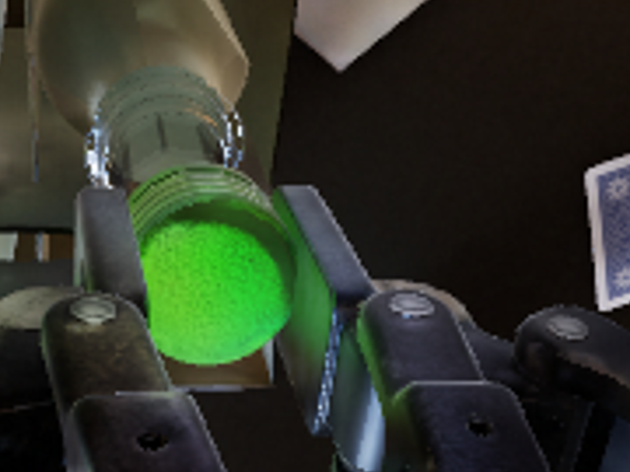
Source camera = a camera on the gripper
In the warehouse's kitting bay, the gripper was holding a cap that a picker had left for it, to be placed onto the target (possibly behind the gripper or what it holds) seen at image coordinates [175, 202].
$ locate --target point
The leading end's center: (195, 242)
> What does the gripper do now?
Tilt the cap's rear end 4° to the left and 8° away from the viewer, pivoting on its leading end. Move the cap 1.7 mm to the left. Then guide it straight on.
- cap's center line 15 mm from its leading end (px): (211, 279)
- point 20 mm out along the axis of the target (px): (188, 264)
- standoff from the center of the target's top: 15.2 mm
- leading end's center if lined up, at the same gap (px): (185, 248)
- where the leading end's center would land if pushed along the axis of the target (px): (185, 196)
